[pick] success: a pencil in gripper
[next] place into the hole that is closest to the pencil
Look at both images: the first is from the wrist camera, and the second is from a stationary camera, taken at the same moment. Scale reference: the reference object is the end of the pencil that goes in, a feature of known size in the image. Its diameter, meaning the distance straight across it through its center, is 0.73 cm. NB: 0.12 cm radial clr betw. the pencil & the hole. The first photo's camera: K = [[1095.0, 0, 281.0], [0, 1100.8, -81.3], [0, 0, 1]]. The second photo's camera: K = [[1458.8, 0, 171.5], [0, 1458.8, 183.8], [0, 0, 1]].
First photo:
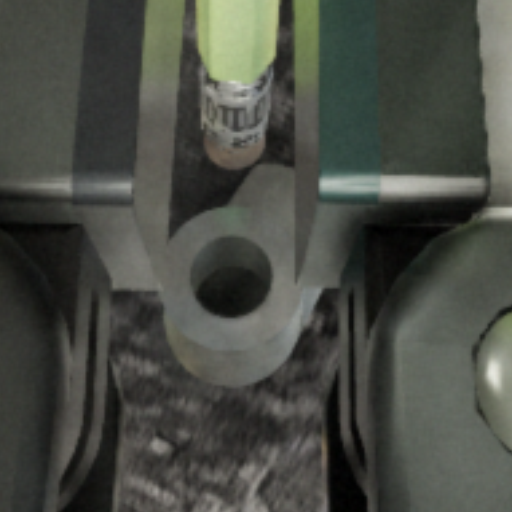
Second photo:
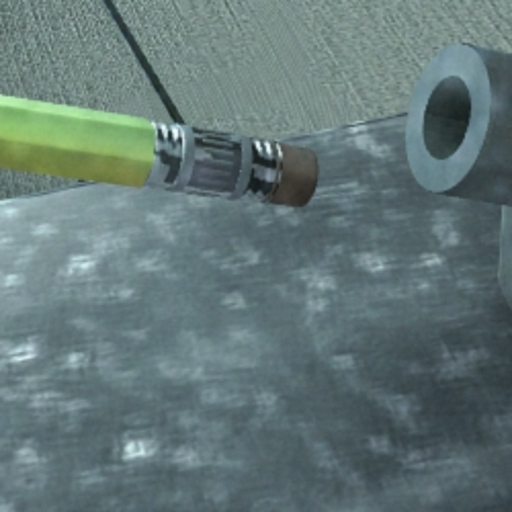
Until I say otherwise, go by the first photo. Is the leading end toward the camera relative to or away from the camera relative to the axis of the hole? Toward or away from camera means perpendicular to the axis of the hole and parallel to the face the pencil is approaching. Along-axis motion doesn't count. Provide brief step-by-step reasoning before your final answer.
The first photo: leading end at (234, 143), hole at (231, 275)
The second photo: leading end at (306, 177), hole at (446, 117)
Let g be the gap along the axis, d the offset away from the first photo's camera, and s the offset to the right in the first photo
s ≈ 0.9 mm
In the first photo it looks 14.0 mm out along the axis: 0.33 g + 0.94 d - 0.01 s = 14.0
In the second photo it looks 13.6 mm out along the axis: 0.85 g + 0.53 s = 13.6
Solving: g = 15.4 mm, d = 9.5 mm
Final answer: away
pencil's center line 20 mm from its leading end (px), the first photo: (236, 48)
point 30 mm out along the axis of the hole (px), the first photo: (226, 167)
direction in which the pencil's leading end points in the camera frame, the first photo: [-0.04, 0.62, 0.78]
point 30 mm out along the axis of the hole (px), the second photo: (207, 71)
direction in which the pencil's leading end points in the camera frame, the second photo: [0.93, 0.13, 0.35]
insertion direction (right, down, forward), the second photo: [0.92, 0.15, 0.37]
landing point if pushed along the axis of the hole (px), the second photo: (425, 197)
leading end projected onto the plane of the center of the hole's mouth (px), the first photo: (235, 199)
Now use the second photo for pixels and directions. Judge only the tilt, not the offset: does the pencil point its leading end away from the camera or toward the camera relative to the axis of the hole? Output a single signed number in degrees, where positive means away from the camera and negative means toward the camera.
-1
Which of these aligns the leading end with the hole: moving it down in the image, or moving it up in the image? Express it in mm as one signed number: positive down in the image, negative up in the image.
-9.4
